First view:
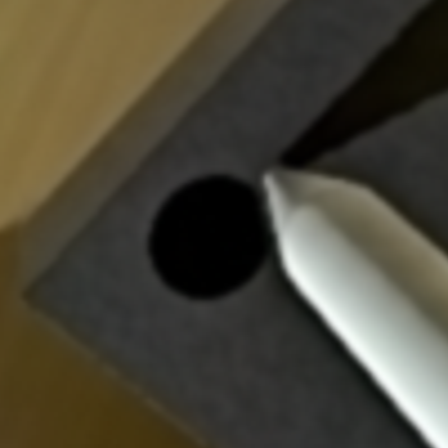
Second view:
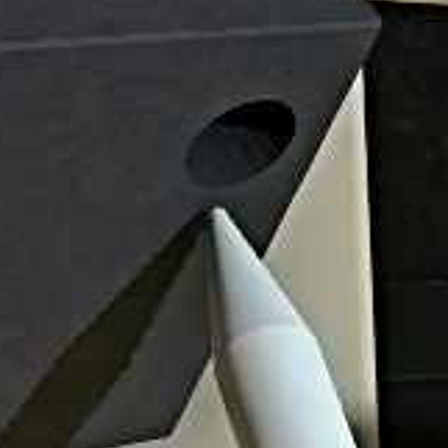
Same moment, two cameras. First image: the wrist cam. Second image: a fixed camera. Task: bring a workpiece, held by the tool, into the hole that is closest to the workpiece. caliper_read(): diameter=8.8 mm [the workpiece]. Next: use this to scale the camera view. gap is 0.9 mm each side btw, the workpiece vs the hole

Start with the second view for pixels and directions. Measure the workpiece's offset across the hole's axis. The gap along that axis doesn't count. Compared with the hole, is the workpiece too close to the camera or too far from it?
Too far
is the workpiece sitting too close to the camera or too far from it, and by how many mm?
too far from the camera, 5.3 mm
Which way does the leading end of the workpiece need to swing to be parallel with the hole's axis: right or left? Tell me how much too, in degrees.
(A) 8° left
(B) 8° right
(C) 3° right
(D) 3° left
A
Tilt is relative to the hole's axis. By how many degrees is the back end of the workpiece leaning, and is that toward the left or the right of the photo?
8°, toward the left.
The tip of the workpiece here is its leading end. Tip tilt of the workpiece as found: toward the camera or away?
As found, the tip is tilted 9° away from the camera.
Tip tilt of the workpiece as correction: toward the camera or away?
As correction, the tip should be tilted 9° toward the camera.
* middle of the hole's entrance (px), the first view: (211, 237)
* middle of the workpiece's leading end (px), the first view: (273, 175)
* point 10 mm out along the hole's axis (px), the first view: (226, 259)
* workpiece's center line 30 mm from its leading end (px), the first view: (395, 298)
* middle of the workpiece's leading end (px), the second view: (214, 211)
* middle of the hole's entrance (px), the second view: (240, 144)
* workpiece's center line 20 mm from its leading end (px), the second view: (275, 388)
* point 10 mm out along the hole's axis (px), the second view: (293, 231)
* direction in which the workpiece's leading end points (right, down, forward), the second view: [-0.29, -0.75, 0.59]
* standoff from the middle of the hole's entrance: 1.0 mm
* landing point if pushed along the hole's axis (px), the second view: (209, 203)
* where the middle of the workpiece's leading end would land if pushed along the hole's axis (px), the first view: (271, 173)
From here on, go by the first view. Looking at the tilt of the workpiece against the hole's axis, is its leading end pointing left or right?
left
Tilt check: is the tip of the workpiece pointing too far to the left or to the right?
left
